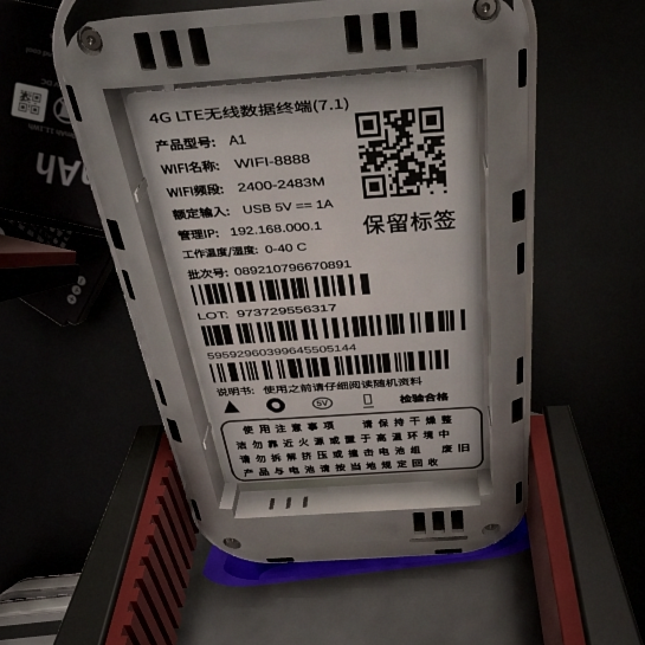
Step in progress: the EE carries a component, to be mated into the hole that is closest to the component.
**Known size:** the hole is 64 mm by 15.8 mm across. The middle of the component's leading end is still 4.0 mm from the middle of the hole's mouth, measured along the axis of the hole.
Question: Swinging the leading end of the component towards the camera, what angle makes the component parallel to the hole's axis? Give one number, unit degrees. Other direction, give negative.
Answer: -1
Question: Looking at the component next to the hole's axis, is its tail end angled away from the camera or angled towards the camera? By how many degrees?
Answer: Away, 1 degree
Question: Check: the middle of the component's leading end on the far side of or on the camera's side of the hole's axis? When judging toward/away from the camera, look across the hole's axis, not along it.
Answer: Camera's side
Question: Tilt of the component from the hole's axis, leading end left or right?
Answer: Left
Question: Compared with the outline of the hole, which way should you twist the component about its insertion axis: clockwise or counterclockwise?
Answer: Twist it clockwise.
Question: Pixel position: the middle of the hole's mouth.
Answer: (371, 536)
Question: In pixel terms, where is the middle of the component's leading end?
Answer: (367, 543)
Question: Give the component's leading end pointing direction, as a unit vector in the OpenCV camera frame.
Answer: [0.08, 0.80, 0.59]
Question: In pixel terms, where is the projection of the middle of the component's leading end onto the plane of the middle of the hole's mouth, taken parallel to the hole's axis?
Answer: (372, 555)
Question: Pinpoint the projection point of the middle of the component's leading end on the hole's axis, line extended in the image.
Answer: (365, 523)
